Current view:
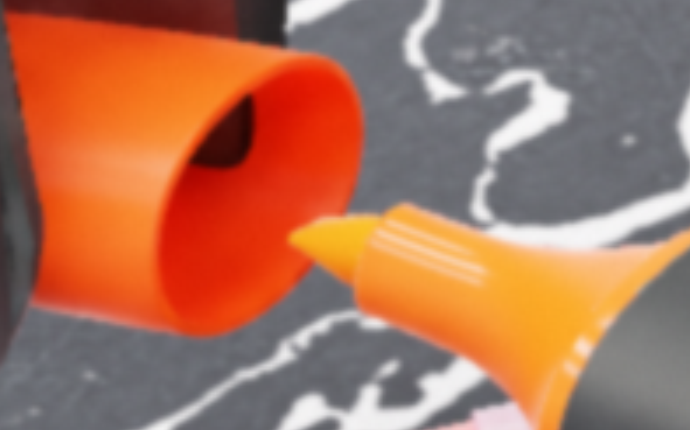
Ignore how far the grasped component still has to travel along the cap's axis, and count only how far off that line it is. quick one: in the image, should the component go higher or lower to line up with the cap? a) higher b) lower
a
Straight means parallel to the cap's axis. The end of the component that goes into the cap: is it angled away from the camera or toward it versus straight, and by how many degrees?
Toward the camera, 6°
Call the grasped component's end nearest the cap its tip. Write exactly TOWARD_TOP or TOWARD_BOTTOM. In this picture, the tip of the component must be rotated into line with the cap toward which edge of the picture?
TOWARD_BOTTOM
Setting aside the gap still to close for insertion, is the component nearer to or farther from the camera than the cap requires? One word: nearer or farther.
nearer
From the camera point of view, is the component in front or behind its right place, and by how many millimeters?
In front, 3 mm
